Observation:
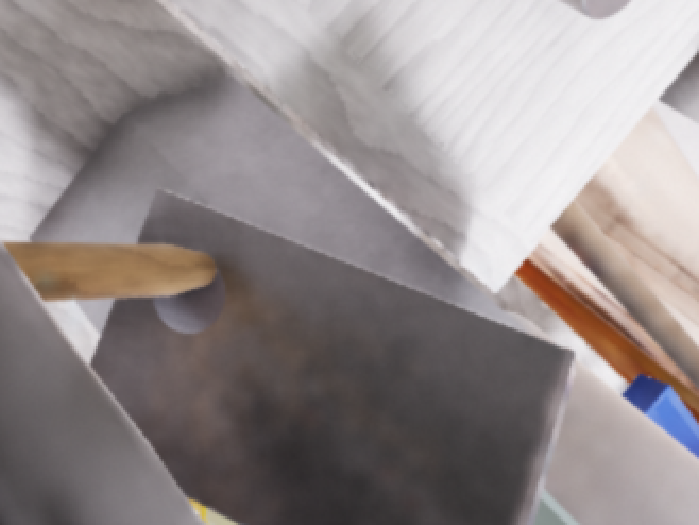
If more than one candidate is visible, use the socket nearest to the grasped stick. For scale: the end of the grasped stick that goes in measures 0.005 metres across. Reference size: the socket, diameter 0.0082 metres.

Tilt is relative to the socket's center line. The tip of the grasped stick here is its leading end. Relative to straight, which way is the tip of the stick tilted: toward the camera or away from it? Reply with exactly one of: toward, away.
toward
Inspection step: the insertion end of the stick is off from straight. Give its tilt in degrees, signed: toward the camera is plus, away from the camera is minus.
9°
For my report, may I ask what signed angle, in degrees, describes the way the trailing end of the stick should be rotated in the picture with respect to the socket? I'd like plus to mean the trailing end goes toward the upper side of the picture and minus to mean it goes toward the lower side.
+11°
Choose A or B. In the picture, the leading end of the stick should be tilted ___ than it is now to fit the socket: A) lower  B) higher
A
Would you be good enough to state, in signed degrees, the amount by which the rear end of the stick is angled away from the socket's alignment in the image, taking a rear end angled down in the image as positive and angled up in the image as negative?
+11°
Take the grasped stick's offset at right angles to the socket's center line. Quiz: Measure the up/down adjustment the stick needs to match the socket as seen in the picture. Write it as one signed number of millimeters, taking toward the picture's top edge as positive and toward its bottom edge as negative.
-3.0 mm
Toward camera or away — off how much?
1.2 mm toward the camera.
